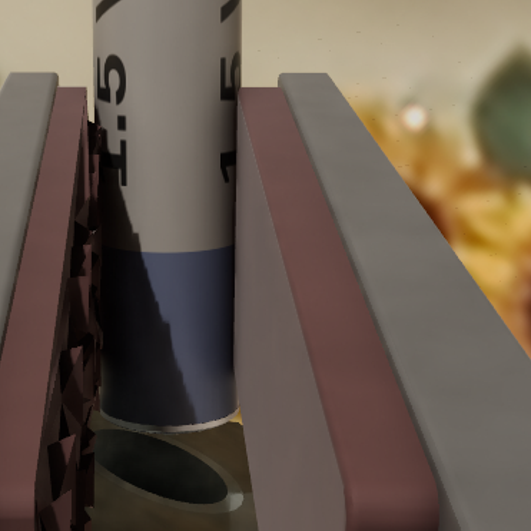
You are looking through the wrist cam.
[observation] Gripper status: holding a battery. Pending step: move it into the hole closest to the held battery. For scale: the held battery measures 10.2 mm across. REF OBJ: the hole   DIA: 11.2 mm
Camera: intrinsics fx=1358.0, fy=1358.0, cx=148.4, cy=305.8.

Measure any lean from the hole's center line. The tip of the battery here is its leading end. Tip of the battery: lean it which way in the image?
Left
